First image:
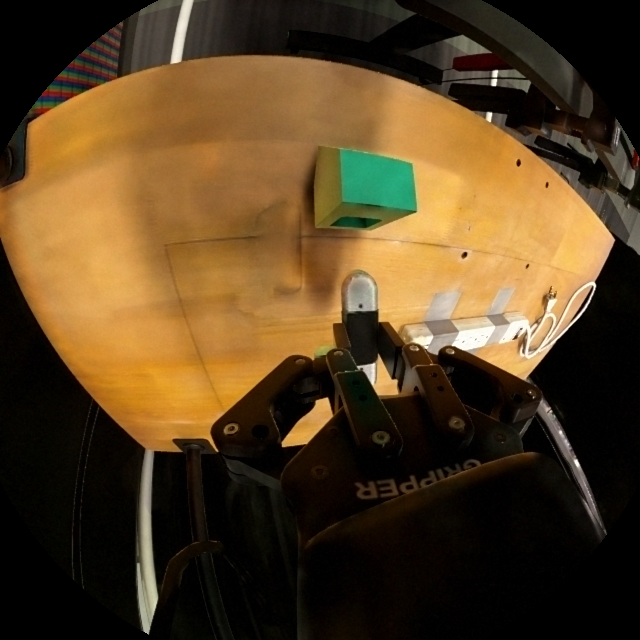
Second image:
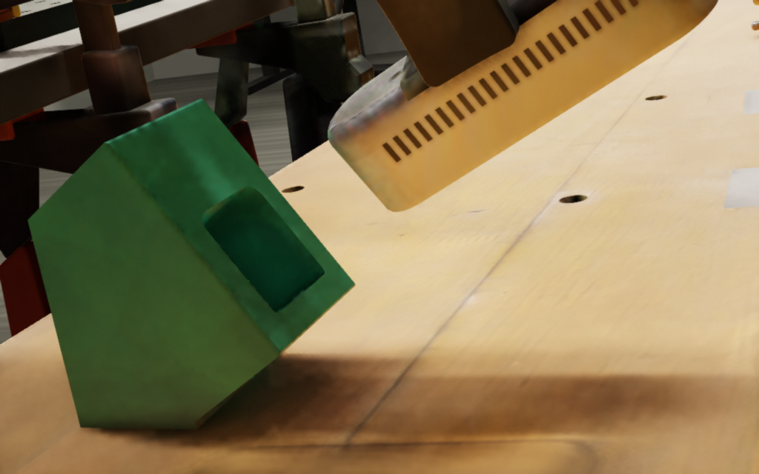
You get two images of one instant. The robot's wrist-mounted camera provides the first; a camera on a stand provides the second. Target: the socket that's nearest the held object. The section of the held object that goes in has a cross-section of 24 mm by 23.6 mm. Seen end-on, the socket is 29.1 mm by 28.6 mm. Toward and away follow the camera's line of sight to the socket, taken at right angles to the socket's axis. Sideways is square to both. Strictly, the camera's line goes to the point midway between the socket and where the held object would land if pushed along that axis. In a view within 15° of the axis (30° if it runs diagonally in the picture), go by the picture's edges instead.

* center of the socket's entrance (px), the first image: (355, 222)
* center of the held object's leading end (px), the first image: (357, 270)
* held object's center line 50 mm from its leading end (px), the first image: (359, 341)
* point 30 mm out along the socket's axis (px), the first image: (356, 266)
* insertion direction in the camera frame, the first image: [-0.02, -0.99, -0.16]
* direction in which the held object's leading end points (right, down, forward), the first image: [-0.07, -0.96, -0.28]
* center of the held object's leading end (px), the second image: (356, 166)
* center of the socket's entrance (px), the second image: (263, 246)
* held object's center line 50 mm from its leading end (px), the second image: (538, 46)
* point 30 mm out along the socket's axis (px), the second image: (348, 173)
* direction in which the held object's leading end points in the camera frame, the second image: [-0.77, 0.49, 0.41]
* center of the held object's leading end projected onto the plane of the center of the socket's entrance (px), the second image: (265, 245)
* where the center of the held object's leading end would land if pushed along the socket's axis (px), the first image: (356, 222)
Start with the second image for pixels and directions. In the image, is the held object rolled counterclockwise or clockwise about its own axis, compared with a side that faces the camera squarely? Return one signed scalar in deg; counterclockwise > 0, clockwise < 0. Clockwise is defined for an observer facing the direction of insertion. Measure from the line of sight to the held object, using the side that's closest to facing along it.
19
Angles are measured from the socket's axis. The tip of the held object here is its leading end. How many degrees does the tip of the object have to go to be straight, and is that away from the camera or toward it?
4°, away from the camera
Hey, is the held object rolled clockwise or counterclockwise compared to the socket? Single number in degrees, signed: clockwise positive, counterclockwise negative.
-18
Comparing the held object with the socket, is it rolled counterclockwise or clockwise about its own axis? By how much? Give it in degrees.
counterclockwise, 18°
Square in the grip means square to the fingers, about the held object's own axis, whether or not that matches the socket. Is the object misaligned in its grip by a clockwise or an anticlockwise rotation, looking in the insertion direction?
Anticlockwise
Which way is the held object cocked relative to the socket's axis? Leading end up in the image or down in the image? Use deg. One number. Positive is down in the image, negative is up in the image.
-6
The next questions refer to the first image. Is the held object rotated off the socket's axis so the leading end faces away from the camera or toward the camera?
toward
